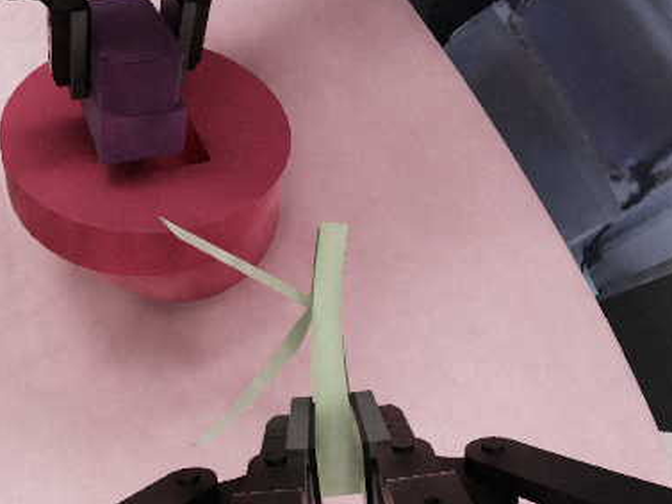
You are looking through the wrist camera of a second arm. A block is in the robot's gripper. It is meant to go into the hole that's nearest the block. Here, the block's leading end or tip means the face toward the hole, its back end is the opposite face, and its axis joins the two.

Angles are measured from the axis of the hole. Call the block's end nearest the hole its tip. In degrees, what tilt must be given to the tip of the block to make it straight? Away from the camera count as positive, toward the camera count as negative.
+6°
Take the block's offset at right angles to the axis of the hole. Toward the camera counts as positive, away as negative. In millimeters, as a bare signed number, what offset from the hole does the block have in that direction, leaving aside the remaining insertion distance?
7.6
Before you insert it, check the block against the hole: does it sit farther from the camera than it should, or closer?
Closer
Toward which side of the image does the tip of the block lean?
Right
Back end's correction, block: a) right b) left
a
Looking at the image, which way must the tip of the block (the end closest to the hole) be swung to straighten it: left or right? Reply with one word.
left
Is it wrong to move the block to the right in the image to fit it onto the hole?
No
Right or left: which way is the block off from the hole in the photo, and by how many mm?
Left, 9.8 mm
